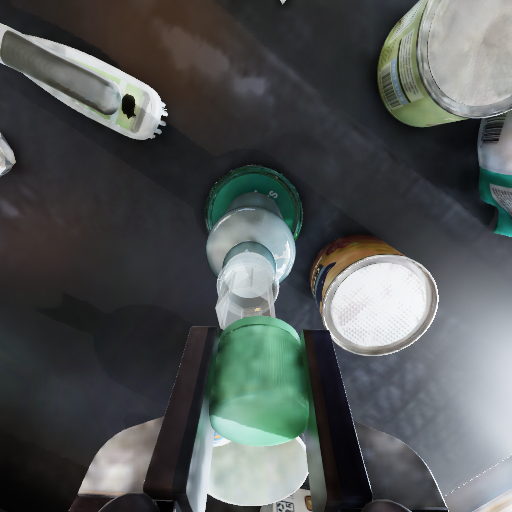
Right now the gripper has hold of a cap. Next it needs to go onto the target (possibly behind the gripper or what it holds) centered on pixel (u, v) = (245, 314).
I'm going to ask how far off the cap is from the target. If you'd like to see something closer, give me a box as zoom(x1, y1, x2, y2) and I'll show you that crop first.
zoom(150, 250, 360, 460)
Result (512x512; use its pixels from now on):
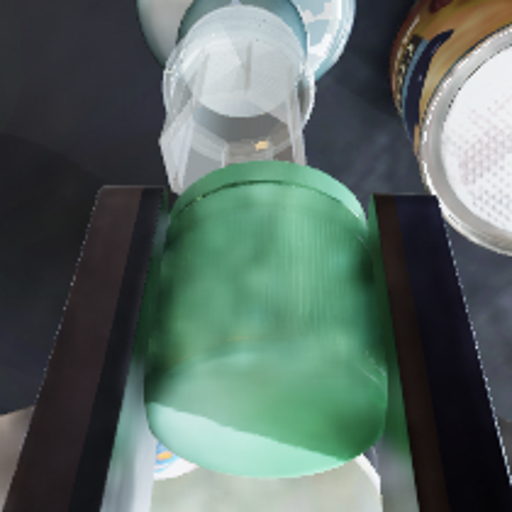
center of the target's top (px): (233, 156)
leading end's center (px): (267, 233)
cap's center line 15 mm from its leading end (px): (266, 345)
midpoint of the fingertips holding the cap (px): (267, 244)
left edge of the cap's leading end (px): (167, 229)
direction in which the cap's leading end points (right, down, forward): [0.01, -0.52, 0.86]
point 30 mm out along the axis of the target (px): (219, 318)
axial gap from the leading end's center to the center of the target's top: 11 mm
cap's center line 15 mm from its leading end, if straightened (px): (267, 324)
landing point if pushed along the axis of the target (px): (266, 184)
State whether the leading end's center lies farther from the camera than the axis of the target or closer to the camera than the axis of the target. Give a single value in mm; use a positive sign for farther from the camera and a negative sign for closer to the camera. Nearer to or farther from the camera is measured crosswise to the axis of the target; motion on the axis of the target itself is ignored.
4
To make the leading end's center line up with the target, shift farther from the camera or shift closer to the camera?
closer
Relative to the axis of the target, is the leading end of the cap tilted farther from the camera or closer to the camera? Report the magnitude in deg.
12° closer
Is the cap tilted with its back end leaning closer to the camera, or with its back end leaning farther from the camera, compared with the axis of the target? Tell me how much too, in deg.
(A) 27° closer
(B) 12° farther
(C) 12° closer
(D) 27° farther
B
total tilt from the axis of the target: 12°
